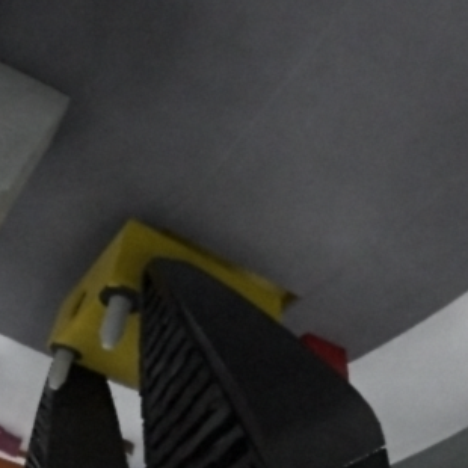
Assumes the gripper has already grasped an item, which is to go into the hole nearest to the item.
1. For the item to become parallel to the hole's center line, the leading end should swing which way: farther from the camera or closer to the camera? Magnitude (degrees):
Farther, 1 deg

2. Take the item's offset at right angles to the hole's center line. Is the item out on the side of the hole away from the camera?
No

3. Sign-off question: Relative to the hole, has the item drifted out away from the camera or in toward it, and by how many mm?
In toward the camera, 9.6 mm

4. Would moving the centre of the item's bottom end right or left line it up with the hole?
Right
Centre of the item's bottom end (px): [164, 298]
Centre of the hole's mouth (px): [191, 306]
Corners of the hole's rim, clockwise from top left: [163, 227], [301, 298], [208, 358], [91, 309]
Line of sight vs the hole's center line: 55 deg
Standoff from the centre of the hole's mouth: 5.2 mm
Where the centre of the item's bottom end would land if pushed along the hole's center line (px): [167, 284]
